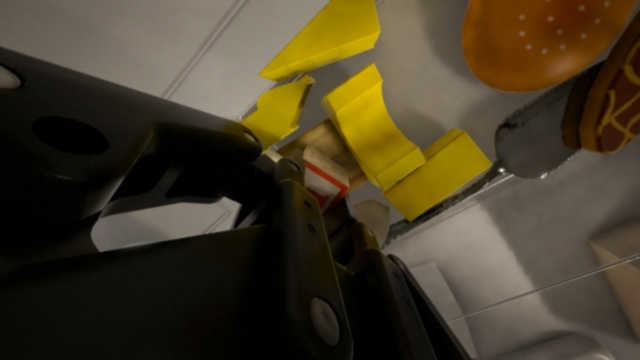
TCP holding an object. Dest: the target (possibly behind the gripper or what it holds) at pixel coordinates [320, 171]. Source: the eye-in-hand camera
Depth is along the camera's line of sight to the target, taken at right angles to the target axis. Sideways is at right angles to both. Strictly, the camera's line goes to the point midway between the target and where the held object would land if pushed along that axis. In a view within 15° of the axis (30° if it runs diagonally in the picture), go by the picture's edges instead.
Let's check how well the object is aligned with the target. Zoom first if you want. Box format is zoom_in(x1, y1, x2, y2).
zoom_in(190, 90, 380, 280)
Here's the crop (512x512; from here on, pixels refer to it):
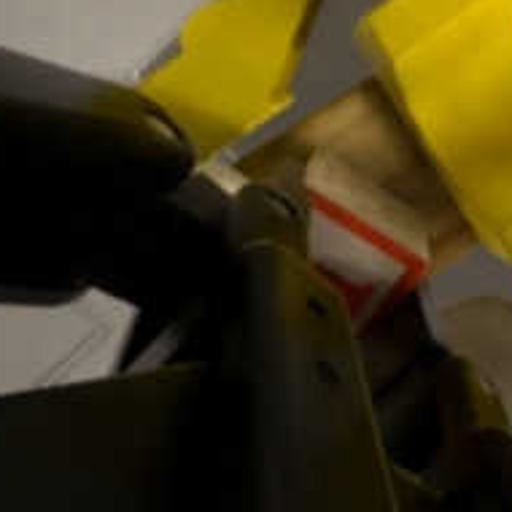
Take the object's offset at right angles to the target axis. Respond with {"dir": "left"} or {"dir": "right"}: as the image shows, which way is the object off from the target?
{"dir": "left"}
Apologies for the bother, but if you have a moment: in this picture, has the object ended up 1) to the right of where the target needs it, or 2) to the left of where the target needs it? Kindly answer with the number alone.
2
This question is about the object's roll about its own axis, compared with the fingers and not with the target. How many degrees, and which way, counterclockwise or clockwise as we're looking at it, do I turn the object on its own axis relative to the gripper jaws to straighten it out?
10 degrees clockwise
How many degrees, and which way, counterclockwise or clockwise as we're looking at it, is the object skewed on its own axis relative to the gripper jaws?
10 degrees counterclockwise
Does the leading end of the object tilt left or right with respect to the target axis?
left
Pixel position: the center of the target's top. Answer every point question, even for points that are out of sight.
(351, 219)
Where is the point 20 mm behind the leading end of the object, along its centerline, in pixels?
(331, 259)
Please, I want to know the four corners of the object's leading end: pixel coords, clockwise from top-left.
(318, 146), (422, 214), (355, 303), (256, 242)
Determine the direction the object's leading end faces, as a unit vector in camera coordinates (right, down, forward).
[0.05, -0.36, 0.93]
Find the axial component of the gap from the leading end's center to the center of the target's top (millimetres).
3.0
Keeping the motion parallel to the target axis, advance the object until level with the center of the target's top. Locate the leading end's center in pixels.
(339, 224)
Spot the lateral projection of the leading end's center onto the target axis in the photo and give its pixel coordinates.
(350, 223)
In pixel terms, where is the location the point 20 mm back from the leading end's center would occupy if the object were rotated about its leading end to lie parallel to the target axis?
(325, 259)
